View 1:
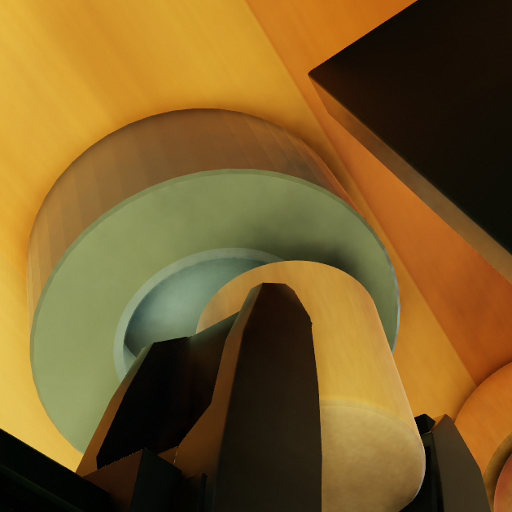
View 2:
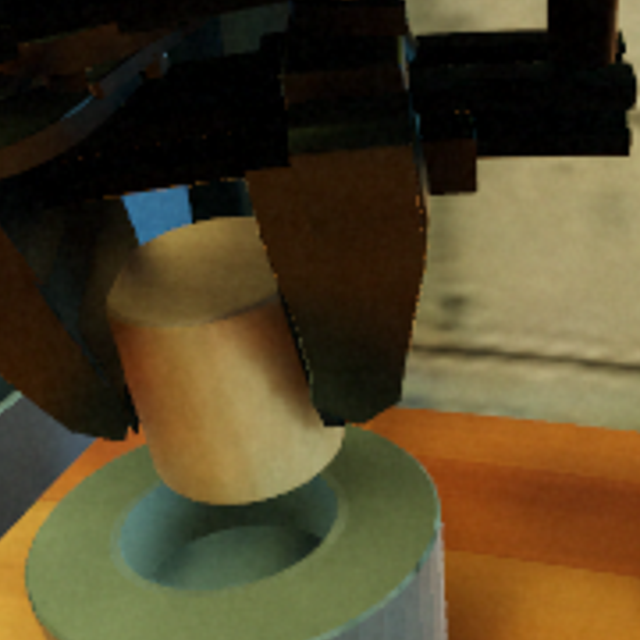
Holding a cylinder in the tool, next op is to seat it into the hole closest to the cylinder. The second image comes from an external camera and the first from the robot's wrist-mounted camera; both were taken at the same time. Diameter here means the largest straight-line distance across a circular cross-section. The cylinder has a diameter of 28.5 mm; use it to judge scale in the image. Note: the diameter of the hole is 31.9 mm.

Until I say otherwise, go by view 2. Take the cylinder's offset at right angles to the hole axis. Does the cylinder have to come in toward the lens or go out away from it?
in
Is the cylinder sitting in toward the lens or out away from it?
out
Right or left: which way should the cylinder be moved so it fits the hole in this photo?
left
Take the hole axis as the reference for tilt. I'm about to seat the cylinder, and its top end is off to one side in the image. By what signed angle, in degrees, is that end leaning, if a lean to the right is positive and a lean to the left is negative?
-3°
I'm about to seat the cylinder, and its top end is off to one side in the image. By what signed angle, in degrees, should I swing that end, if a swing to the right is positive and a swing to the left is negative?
3°
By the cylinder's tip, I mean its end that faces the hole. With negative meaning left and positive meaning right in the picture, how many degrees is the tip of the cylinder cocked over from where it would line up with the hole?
3°
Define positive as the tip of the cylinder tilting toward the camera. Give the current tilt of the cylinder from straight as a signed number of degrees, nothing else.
-9
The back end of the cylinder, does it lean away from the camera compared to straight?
No
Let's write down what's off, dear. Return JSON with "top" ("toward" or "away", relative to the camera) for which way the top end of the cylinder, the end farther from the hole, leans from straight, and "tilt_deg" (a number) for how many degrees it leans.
{"top": "toward", "tilt_deg": 9}
